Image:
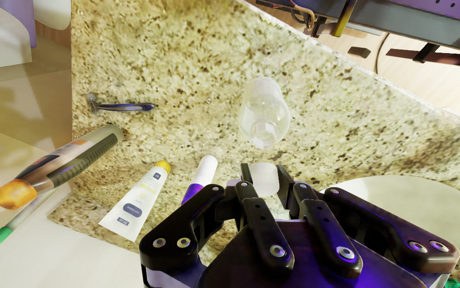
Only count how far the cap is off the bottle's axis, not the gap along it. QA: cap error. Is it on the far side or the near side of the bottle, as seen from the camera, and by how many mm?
Far side, 20 mm
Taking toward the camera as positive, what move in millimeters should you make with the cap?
20 mm
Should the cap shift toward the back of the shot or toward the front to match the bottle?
Toward the front
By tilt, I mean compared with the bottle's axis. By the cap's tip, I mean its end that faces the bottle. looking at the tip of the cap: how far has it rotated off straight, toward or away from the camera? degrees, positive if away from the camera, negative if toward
-21.8°
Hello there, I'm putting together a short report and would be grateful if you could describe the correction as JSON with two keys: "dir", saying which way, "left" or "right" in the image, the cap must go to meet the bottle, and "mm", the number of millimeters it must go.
{"dir": "right", "mm": 4}
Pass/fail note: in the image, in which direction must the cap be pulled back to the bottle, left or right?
Right
